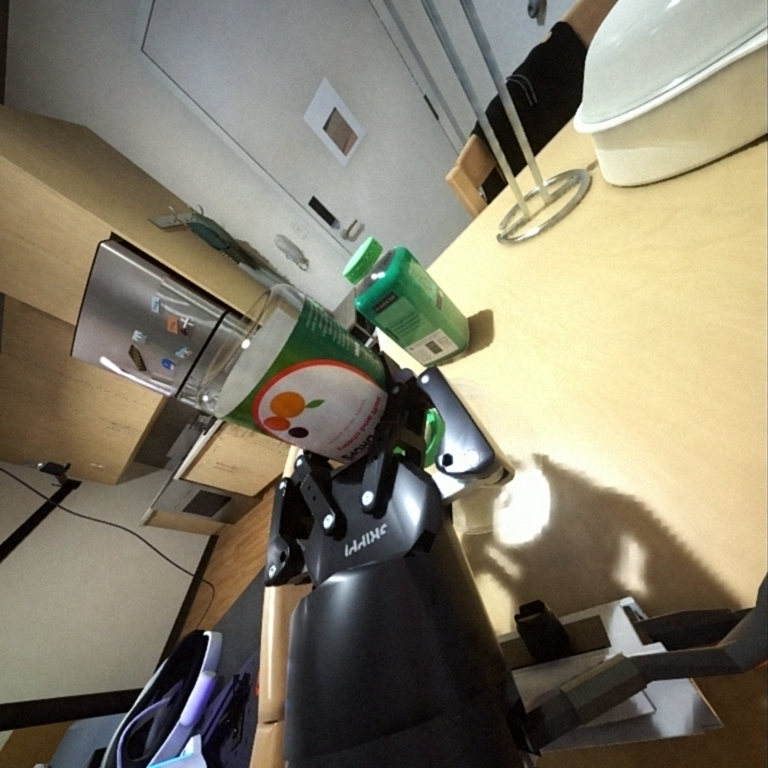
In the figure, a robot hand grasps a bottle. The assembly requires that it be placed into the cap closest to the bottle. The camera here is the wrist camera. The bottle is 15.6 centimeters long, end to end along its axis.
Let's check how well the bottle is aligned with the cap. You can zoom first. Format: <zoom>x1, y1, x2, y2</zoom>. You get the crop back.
<zoom>190, 270, 500, 580</zoom>
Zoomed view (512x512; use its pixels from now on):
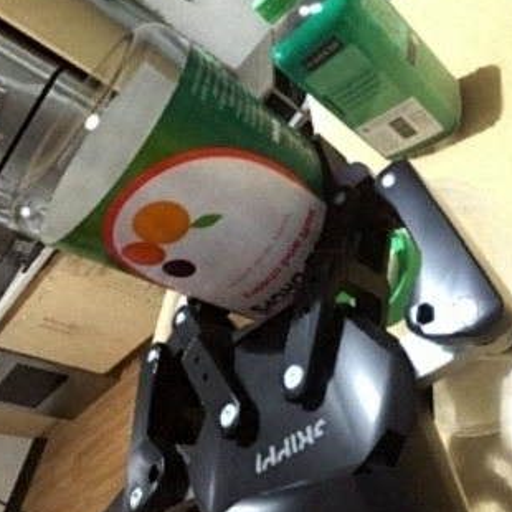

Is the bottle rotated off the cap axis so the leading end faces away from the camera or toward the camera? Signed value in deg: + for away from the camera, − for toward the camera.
+7.9

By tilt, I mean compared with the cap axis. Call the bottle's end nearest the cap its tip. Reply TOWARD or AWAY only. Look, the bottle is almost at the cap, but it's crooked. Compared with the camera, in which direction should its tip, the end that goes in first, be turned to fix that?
TOWARD

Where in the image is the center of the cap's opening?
(366, 269)

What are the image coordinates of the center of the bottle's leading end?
(359, 277)

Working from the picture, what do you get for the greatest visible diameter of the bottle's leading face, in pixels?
92 px

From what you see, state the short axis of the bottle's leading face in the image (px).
70 px

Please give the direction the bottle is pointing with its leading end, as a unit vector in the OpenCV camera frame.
[0.64, 0.48, 0.61]

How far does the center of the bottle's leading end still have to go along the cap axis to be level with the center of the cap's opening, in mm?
5.7 mm

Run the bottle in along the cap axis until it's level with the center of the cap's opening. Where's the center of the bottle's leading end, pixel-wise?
(365, 281)

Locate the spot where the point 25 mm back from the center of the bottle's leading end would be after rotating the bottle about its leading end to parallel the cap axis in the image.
(327, 259)
